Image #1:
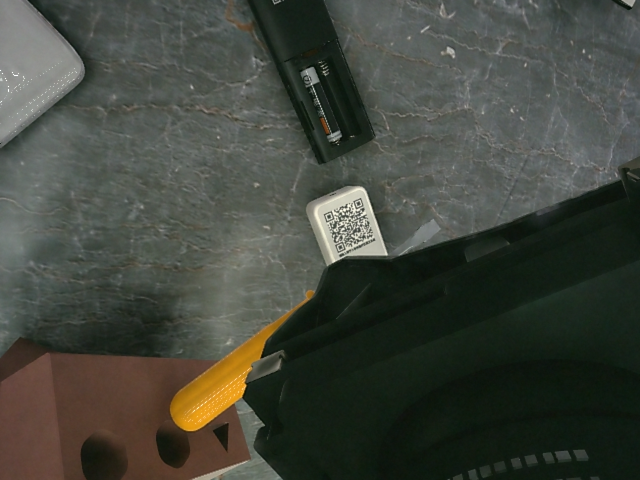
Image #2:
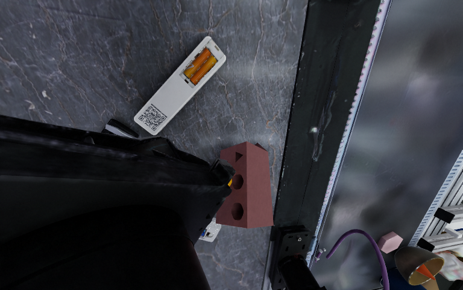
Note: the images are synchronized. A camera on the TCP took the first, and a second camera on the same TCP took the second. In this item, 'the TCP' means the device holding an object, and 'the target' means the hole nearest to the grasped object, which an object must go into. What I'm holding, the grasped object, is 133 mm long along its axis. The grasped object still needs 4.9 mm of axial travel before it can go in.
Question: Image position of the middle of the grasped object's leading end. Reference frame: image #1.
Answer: [175, 419]
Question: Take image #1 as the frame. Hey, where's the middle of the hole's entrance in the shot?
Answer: [173, 443]
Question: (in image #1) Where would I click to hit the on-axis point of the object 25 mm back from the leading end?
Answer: [229, 379]
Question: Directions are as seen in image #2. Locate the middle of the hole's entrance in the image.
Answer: [237, 181]
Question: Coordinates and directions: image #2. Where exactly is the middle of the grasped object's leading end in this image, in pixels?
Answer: [230, 183]
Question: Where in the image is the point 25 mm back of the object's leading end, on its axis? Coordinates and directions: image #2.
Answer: [212, 174]
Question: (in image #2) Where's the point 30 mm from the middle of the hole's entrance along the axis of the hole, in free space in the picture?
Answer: [218, 177]
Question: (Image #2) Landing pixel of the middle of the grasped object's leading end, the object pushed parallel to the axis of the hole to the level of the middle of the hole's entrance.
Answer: [233, 183]
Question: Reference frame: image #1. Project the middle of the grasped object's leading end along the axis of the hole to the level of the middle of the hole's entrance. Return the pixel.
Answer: [166, 424]
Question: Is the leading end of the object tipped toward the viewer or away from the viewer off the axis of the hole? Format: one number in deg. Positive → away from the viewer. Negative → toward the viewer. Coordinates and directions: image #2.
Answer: -16.3
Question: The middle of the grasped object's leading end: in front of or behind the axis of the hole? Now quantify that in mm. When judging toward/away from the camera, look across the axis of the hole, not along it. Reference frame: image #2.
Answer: Behind, 7 mm
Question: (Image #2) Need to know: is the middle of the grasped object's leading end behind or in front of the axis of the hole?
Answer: Behind
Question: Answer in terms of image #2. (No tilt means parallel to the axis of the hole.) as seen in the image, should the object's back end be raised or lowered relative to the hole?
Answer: it should be lowered.
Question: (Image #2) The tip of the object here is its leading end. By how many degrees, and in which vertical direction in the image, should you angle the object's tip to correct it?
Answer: 11.9° up
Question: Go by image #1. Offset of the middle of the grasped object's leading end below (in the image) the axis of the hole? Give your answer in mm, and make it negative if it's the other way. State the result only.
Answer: -8
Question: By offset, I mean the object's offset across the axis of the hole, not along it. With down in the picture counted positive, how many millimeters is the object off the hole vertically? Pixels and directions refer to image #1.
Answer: -8 mm
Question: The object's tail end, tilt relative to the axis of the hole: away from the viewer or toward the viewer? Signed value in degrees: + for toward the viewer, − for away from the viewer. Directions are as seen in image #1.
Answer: -17.8
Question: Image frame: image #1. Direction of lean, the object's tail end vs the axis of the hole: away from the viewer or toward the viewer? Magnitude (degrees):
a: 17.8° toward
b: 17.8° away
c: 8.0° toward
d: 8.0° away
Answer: b
